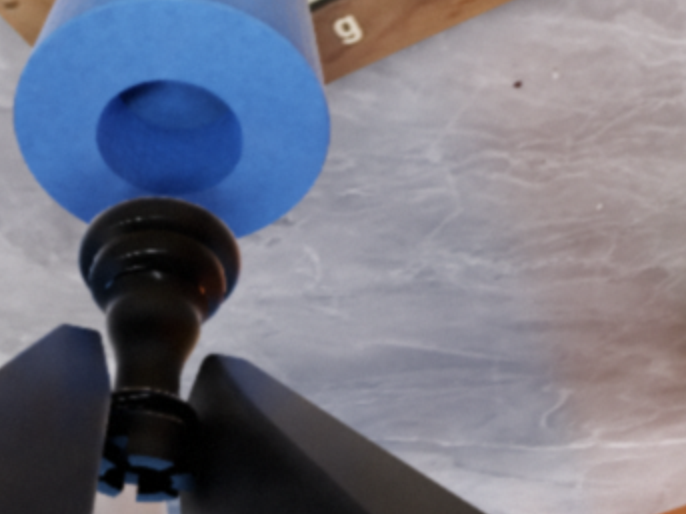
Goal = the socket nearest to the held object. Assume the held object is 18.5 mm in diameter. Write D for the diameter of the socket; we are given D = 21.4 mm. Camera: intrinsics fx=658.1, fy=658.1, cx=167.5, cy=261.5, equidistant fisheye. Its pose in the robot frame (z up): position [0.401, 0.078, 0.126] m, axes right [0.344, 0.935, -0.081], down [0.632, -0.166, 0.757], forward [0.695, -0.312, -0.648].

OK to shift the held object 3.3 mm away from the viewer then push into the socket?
Not yet. Tilt the held object's rear end 3° away from the viewer, pivoting on its leading end. Then make that move, and slide it straight in.
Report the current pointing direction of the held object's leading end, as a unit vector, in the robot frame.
[0.04, -0.03, -1.00]
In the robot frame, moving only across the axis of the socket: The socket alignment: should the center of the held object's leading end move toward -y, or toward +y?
-y
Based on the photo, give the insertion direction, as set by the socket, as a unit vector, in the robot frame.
[0.00, 0.00, -1.00]
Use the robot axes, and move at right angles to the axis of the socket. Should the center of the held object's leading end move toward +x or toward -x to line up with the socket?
+x
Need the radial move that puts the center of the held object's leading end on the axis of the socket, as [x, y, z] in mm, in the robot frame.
[2.7, -2.0, 0.0]
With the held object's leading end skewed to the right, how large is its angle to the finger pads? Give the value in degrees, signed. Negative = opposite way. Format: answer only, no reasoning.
2
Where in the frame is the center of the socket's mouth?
(169, 141)
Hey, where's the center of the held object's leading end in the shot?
(160, 252)
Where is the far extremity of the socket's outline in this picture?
(162, 194)
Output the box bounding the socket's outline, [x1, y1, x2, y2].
[95, 80, 243, 194]
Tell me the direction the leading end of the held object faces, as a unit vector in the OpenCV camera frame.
[0.07, -0.73, 0.68]
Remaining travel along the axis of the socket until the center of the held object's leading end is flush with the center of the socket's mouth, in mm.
24.3 mm
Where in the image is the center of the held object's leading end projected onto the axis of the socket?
(152, 270)
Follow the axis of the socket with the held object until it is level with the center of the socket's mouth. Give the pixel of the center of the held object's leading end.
(175, 124)
